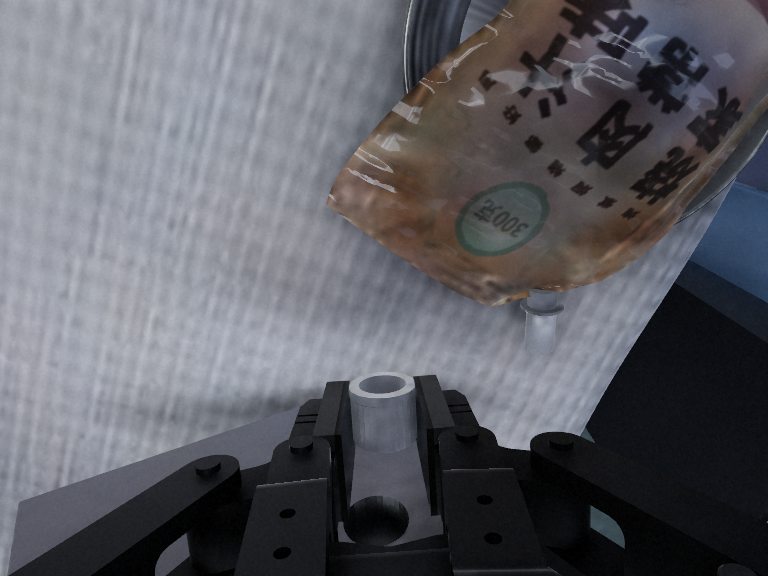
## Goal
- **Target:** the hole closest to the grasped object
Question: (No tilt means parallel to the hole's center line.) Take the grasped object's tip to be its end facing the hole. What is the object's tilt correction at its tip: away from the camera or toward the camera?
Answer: The tip needs 9.4° away from the camera.

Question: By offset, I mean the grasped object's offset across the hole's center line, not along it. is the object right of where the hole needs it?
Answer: yes

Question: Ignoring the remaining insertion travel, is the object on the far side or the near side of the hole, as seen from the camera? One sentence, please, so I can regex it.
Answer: It is on the far side.
